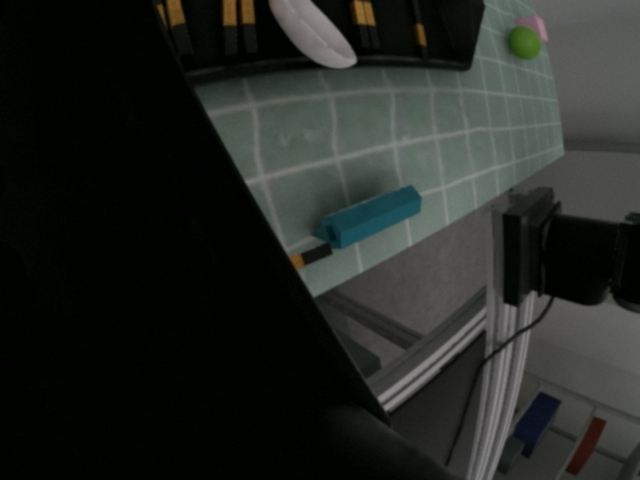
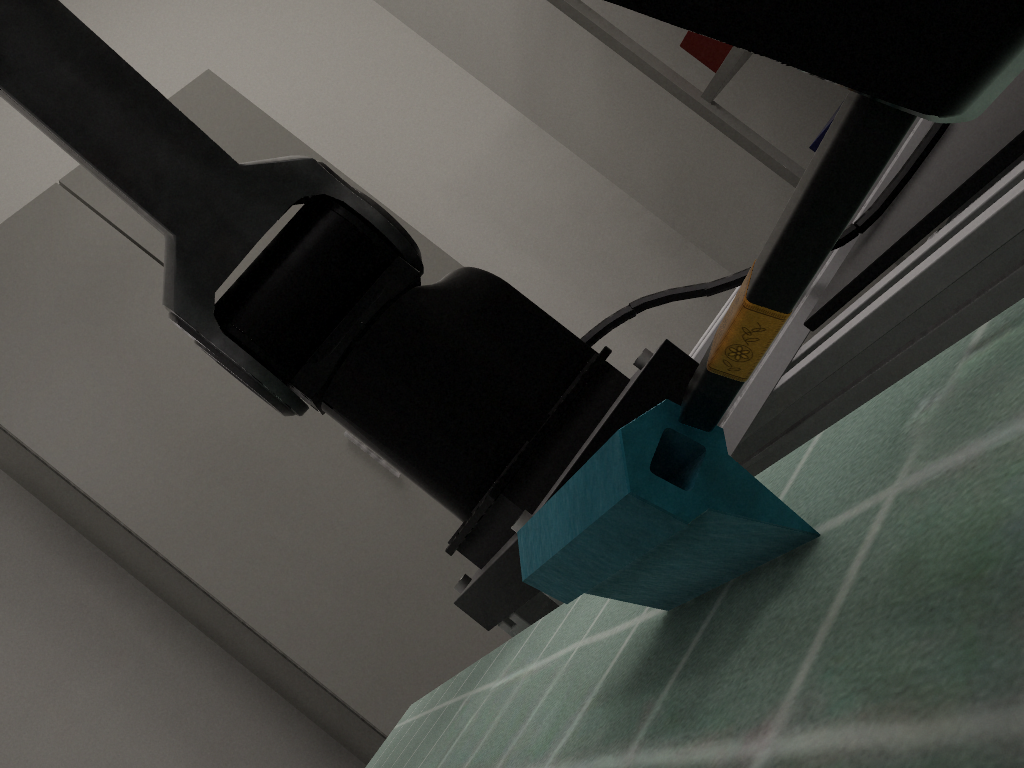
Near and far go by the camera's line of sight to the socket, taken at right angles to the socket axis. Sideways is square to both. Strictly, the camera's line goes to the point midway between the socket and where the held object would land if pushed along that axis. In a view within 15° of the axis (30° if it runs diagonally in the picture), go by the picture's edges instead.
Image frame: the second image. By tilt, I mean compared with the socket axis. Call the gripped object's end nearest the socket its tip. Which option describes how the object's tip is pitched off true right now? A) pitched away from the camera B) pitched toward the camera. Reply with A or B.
A
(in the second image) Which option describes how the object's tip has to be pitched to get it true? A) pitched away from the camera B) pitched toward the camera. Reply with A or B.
B
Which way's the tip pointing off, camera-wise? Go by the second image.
Away from the camera.
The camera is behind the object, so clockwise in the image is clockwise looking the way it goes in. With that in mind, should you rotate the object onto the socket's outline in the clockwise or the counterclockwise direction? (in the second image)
Rotate it in the clockwise direction.
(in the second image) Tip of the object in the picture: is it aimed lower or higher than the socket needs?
lower
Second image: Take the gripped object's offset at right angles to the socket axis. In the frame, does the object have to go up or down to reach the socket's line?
It has to go down in the frame.
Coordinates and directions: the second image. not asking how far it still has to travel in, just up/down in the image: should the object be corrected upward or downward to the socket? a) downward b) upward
a
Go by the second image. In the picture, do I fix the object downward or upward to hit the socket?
Fix it downward in the picture.
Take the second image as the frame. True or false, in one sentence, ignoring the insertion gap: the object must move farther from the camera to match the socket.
False, it must not move farther from the camera.
